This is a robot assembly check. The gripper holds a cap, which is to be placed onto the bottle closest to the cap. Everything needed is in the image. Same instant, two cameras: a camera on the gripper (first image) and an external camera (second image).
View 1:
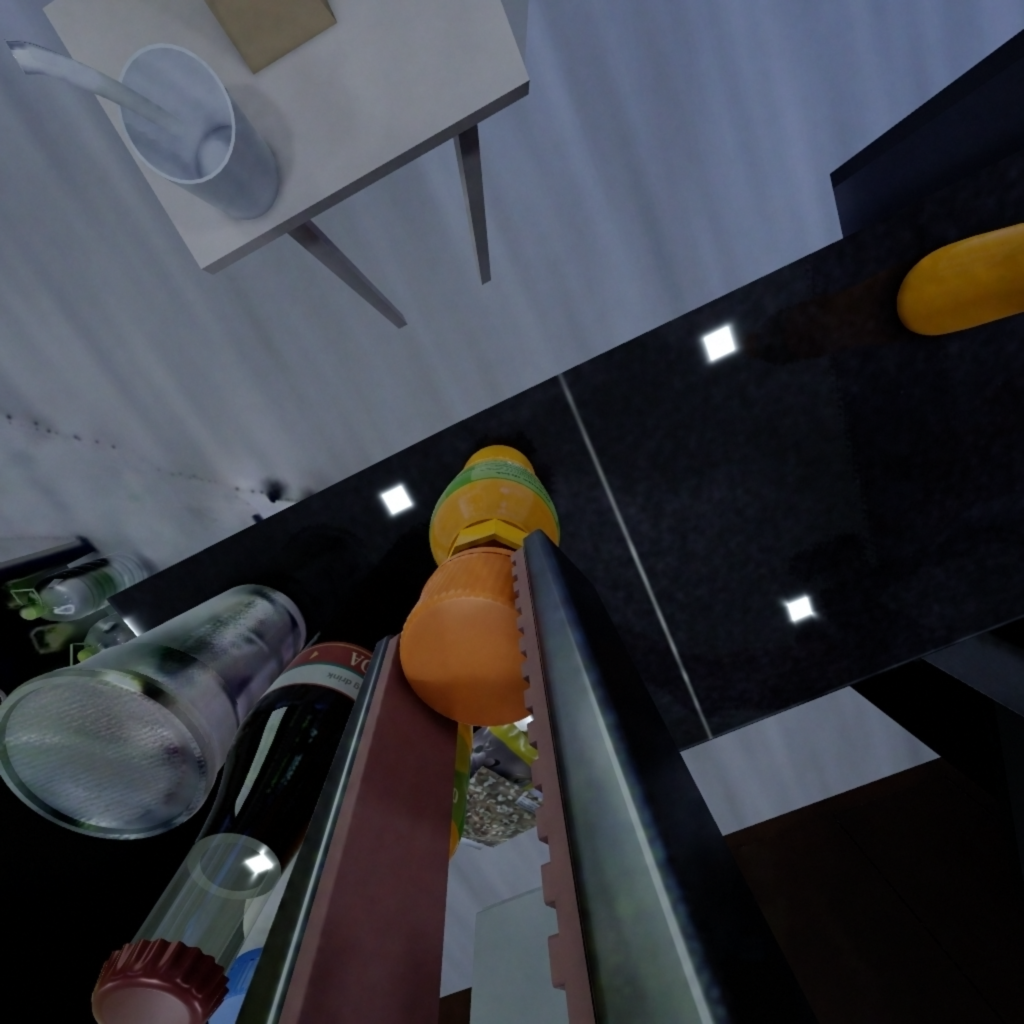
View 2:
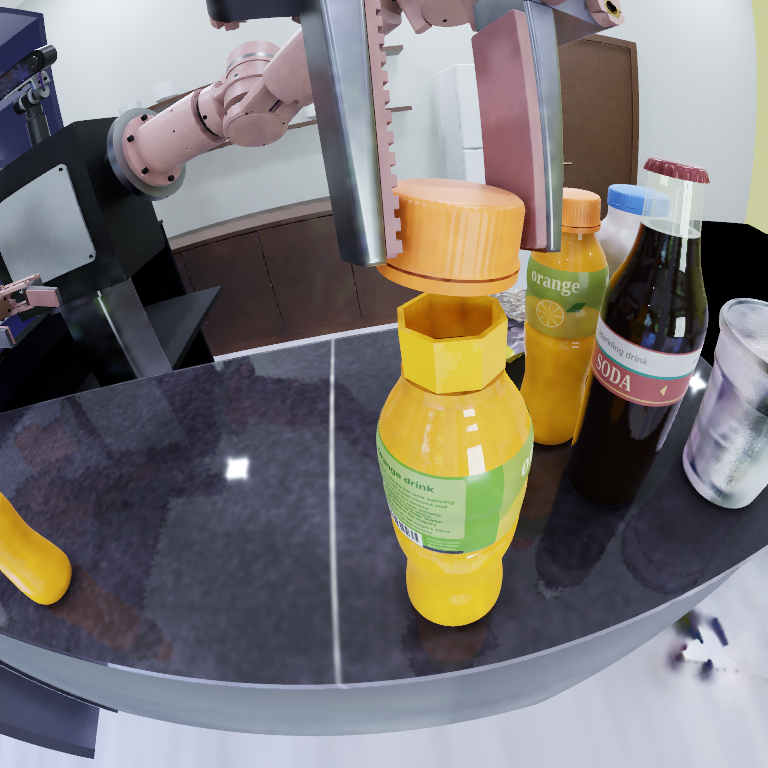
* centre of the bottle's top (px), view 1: (491, 583)
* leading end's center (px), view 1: (492, 612)
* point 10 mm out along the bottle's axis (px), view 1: (490, 602)
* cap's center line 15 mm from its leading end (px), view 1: (478, 656)
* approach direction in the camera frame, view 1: [-0.02, -0.25, 0.97]
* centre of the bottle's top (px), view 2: (450, 312)
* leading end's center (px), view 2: (447, 265)
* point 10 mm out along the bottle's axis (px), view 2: (448, 273)
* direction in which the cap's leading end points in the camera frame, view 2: [-0.02, 0.78, 0.63]
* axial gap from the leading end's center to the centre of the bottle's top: 11 mm
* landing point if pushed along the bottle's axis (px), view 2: (449, 308)
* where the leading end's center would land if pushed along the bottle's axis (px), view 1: (493, 590)
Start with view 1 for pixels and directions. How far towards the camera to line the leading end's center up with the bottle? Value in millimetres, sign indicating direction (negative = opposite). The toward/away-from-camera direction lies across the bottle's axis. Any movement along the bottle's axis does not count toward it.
2
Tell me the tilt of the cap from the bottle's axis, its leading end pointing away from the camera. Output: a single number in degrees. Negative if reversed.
-3
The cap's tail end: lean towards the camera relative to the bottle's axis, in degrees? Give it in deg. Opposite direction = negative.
-3
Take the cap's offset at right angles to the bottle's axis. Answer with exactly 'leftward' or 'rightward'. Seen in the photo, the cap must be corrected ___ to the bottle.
leftward
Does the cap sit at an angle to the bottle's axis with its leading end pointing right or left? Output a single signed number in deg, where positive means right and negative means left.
8
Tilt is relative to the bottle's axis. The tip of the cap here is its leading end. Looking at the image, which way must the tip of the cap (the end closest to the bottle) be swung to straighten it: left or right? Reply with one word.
left
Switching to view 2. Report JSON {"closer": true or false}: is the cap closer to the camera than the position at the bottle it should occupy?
{"closer": false}
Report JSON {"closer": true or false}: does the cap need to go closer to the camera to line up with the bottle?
{"closer": true}
